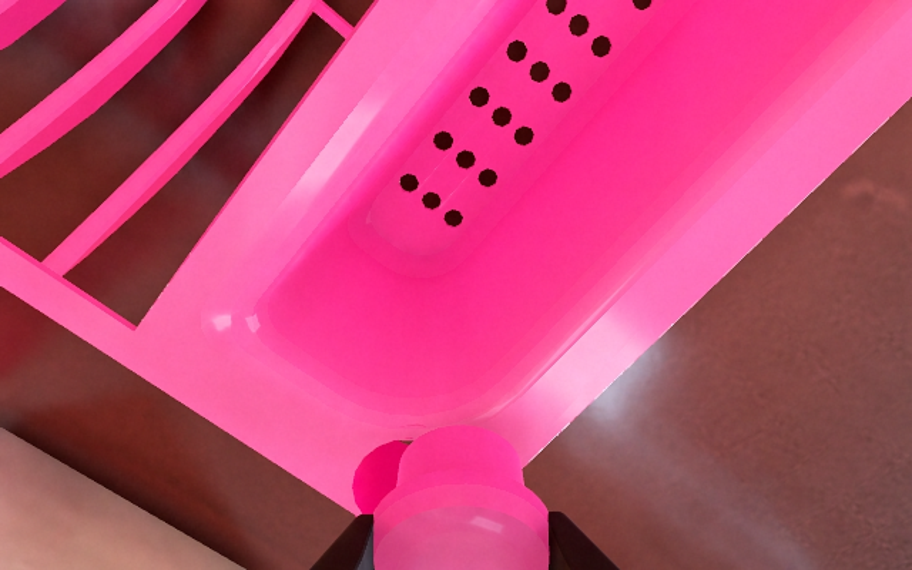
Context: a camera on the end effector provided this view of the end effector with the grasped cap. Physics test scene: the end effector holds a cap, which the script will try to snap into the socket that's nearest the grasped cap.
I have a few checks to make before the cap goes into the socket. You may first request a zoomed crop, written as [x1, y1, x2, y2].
[260, 180, 650, 570]
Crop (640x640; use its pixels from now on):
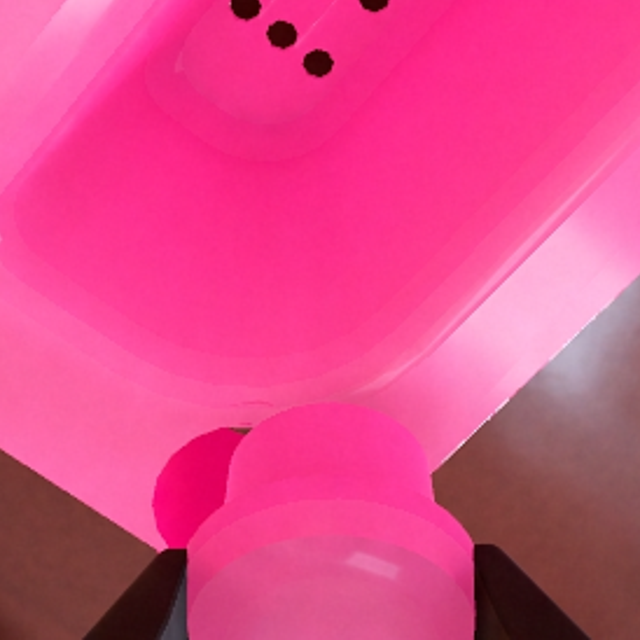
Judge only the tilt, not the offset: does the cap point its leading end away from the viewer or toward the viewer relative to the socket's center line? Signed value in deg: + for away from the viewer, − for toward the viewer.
-9
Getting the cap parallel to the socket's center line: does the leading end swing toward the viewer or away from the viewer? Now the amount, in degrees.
9° away
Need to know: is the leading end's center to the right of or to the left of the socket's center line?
right
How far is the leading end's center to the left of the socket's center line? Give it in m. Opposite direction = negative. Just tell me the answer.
-0.0082
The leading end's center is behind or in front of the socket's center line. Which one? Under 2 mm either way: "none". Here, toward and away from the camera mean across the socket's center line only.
in front
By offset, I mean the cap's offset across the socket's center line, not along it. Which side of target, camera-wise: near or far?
Near.
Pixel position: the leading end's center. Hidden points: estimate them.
(329, 479)
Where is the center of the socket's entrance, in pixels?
(255, 507)
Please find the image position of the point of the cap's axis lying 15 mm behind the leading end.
(330, 592)
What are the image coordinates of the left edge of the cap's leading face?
(228, 476)
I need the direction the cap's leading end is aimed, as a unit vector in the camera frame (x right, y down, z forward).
[0.00, -0.50, 0.87]
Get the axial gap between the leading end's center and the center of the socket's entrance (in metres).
0.0064
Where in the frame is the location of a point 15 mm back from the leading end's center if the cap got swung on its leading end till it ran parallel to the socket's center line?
(330, 575)
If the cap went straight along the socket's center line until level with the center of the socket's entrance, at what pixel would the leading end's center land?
(328, 445)
